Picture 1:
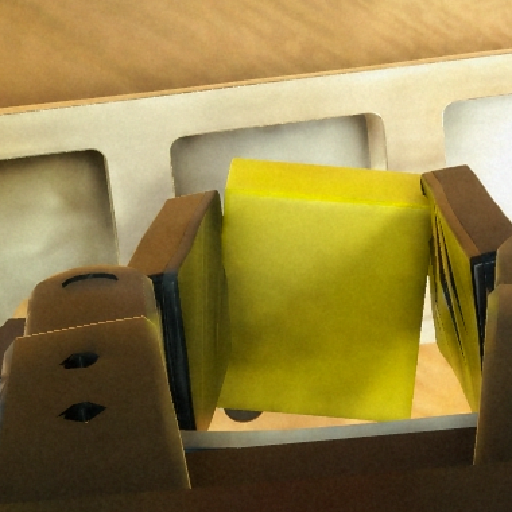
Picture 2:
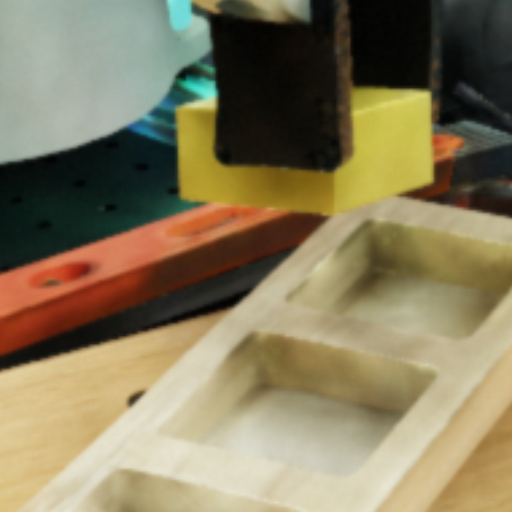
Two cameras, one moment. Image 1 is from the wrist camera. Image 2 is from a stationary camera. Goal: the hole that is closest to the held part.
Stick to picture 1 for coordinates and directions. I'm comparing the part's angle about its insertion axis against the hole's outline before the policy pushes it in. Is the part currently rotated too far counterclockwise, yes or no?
No.
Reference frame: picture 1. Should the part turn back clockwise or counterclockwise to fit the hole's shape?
counterclockwise
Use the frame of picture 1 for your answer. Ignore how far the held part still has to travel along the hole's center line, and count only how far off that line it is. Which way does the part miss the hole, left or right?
left
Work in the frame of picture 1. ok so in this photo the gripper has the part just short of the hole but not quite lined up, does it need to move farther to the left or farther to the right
farther to the right
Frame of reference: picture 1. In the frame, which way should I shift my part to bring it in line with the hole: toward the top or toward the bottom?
bottom
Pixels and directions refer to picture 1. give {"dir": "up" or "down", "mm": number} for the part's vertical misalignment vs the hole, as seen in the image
{"dir": "up", "mm": 2.0}
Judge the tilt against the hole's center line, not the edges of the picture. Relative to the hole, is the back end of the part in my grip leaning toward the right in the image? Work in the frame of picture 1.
No
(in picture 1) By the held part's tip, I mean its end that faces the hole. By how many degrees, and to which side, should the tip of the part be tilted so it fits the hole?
11° to the left
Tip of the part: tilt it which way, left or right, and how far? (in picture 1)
11° to the left
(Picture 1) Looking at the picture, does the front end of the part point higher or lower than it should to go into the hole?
higher
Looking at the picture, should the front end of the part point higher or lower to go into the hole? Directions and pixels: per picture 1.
lower
